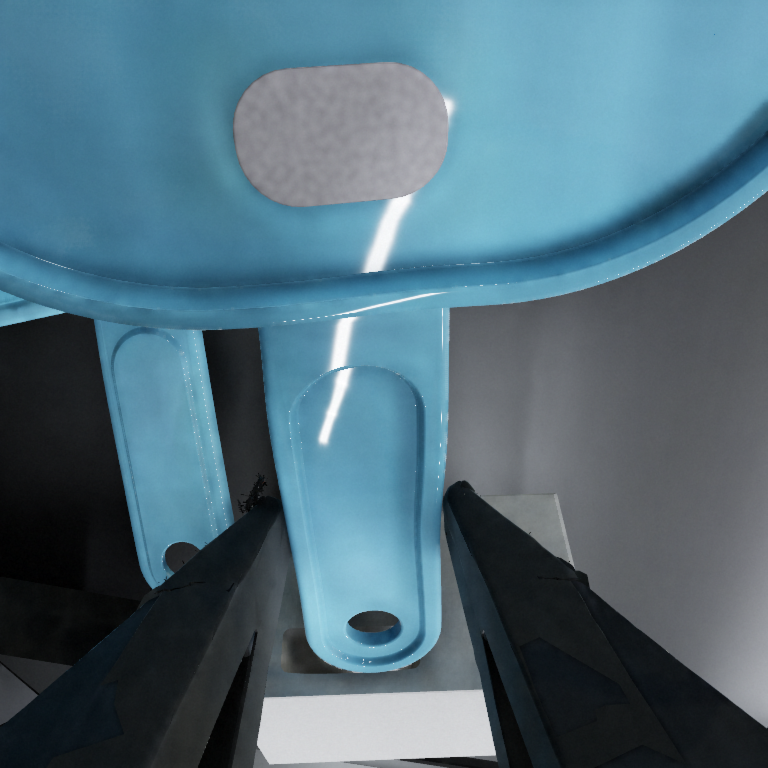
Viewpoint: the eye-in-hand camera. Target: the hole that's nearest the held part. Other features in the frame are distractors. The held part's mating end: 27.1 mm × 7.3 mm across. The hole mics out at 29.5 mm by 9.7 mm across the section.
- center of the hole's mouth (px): (350, 649)
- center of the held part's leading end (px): (374, 660)
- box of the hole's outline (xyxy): [280, 624, 421, 675]
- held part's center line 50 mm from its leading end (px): (367, 489)
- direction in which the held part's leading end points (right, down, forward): [0.01, 0.81, 0.59]
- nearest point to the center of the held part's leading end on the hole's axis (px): (350, 647)
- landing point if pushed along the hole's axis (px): (374, 661)

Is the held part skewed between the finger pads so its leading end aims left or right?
left

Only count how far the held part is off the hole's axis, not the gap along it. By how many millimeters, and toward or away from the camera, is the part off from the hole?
2.9 mm toward the camera.

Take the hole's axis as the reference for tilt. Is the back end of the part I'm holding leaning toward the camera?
No.
